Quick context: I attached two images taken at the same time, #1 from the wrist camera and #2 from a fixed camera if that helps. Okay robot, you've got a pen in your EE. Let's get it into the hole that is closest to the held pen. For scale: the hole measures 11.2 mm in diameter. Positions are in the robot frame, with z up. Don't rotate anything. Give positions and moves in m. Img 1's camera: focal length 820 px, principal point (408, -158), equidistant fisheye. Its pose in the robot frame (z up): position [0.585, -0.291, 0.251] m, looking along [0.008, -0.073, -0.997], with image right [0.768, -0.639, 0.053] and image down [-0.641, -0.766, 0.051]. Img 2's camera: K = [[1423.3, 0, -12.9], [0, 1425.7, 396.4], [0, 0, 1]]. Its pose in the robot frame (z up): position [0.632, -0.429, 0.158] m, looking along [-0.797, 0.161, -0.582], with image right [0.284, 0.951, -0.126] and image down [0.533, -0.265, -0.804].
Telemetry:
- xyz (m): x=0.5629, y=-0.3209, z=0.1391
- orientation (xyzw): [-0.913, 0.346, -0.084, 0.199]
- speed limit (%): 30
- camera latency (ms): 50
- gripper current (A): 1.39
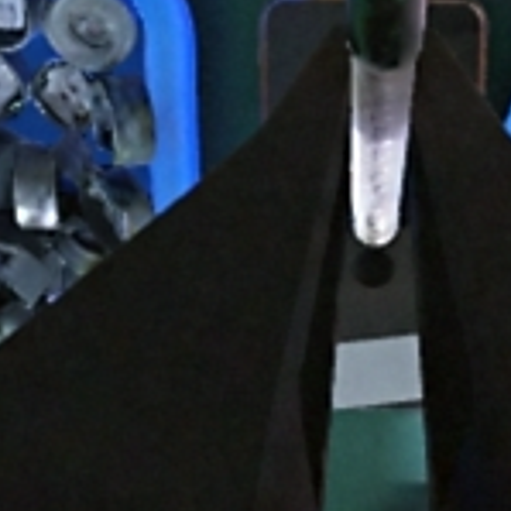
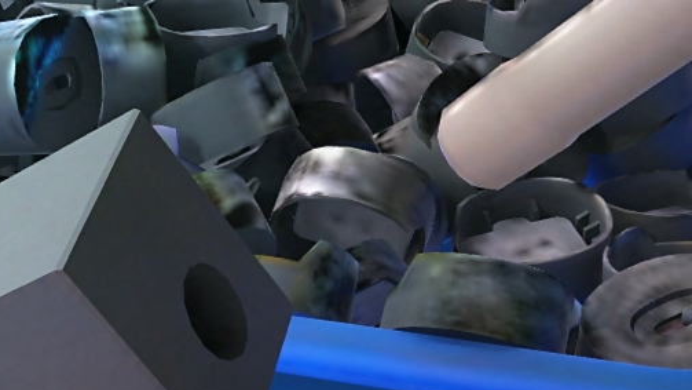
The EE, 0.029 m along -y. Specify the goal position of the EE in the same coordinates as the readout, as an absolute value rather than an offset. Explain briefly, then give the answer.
Now at x=0.5629, y=-0.3209, z=0.1391
Move by x=0.0000, y=-0.0290, z=0.0000
x: 0.5629 + 0.0000 = 0.5629
y: -0.3209 - 0.0290 = -0.3499
z: 0.1391 + 0.0000 = 0.1391
Answer: x=0.5629, y=-0.3499, z=0.1391
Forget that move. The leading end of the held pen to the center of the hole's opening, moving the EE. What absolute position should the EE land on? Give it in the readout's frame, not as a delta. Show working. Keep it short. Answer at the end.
Now at x=0.5629, y=-0.3209, z=0.1391
Move by x=-0.0157, y=-0.0182, z=-0.0205
x: 0.5629 - 0.0157 = 0.5472
y: -0.3209 - 0.0182 = -0.3391
z: 0.1391 - 0.0205 = 0.1186
Answer: x=0.5472, y=-0.3391, z=0.1186
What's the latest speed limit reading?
30%
